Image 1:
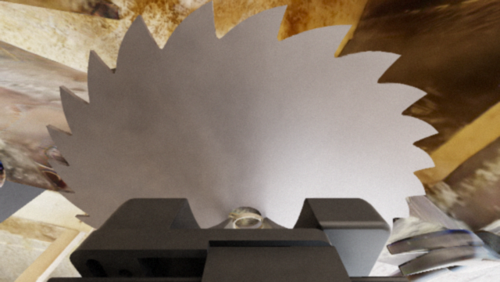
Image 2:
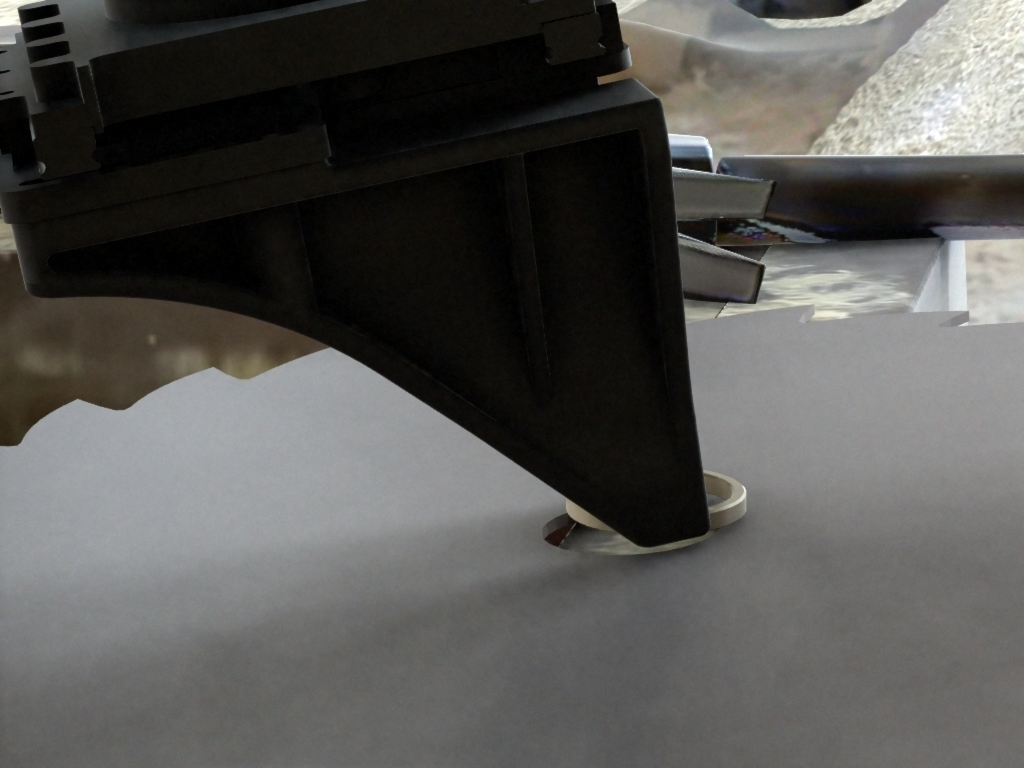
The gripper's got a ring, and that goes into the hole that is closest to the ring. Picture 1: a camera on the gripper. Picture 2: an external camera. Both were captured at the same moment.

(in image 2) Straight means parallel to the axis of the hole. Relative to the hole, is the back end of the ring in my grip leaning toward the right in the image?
Yes

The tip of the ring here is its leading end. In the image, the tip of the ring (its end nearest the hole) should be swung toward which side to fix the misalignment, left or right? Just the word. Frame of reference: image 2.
right

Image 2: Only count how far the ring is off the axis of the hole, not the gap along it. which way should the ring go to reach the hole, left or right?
left

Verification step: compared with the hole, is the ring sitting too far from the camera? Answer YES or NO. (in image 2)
YES
